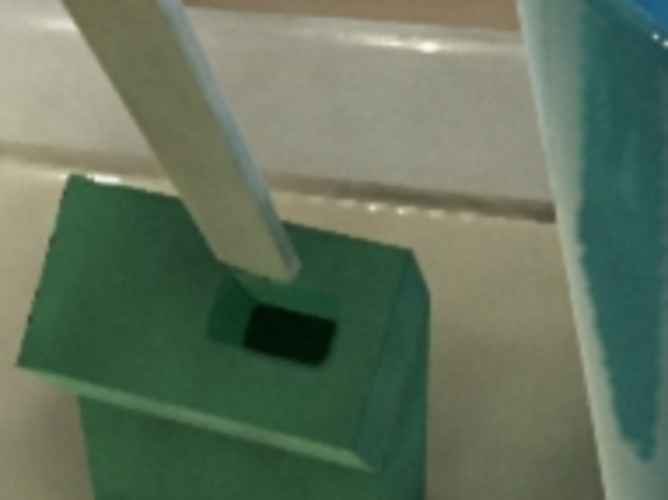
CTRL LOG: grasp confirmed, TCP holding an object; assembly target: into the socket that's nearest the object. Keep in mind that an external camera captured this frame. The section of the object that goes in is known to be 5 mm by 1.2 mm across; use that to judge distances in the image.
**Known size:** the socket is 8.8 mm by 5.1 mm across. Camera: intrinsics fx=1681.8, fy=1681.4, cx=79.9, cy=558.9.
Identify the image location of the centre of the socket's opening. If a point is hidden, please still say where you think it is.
[272, 318]

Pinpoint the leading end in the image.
[259, 263]

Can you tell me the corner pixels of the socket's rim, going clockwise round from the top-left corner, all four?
[222, 268], [344, 296], [324, 369], [202, 338]

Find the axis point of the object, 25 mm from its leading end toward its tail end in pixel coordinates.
[163, 91]

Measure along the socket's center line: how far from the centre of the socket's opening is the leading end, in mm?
Unclear from nearly end-on: roughly 12 to 24 mm. A look from the side would help.

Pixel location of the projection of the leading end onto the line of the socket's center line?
[212, 255]

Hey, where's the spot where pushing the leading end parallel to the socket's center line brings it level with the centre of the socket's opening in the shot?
[311, 325]

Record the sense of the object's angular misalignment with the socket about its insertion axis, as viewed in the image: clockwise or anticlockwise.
clockwise

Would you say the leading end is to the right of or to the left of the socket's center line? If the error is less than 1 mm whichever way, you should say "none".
right

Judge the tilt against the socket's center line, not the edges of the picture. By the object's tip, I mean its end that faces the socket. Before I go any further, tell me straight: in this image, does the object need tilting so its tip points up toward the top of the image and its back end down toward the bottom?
Yes

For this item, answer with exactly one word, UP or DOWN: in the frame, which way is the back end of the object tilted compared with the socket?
UP

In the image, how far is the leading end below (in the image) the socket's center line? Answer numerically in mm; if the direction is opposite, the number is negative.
0.6
